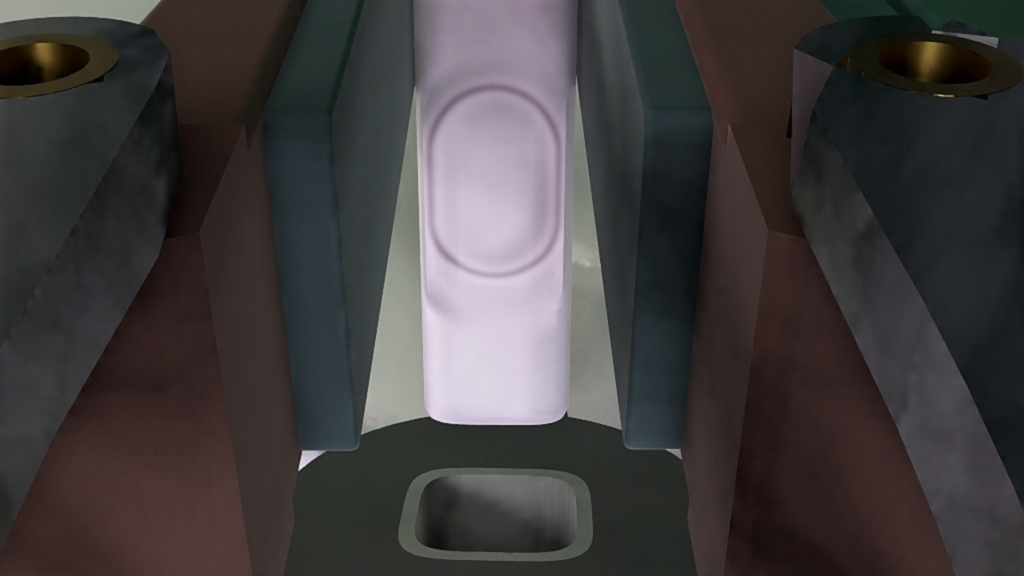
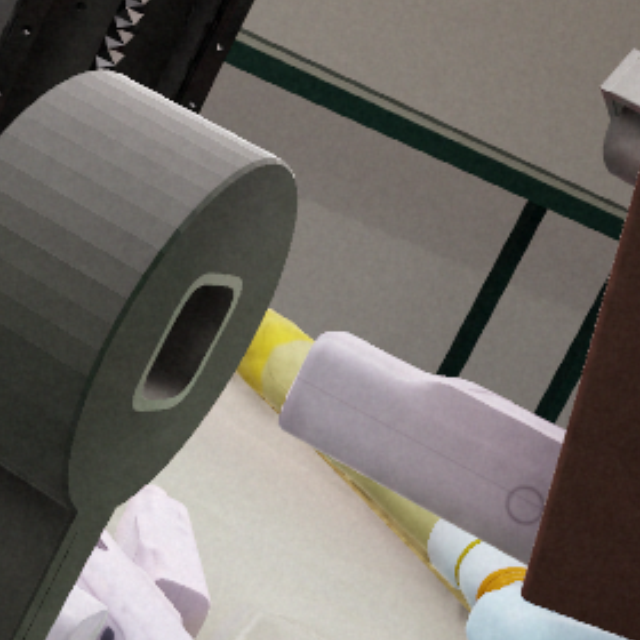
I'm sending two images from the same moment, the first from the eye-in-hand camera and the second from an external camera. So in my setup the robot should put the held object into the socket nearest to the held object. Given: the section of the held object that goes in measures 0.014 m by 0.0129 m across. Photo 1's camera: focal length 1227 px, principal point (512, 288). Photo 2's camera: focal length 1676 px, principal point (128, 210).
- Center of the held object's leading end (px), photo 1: (497, 399)
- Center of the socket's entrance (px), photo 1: (497, 511)
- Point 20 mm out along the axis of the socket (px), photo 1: (496, 338)
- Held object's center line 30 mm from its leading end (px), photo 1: (496, 102)
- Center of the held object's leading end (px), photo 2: (308, 376)
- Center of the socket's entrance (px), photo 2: (189, 341)
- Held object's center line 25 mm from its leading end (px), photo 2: (501, 480)
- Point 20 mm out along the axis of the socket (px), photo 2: (330, 425)
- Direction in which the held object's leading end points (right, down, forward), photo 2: [-0.82, -0.43, 0.37]
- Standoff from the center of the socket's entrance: 15.0 mm
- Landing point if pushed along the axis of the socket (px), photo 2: (202, 314)
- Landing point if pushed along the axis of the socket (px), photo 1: (497, 530)
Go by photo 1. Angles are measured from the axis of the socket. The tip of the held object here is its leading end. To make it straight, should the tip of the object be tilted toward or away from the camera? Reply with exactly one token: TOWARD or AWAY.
TOWARD
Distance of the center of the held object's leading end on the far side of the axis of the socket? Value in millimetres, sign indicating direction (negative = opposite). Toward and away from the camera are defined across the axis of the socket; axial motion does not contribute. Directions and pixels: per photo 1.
-3.8
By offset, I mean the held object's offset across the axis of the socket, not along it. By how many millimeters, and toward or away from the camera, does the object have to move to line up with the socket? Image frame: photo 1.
3.8 mm away from the camera.
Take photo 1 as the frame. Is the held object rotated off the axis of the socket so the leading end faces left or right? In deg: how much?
0°
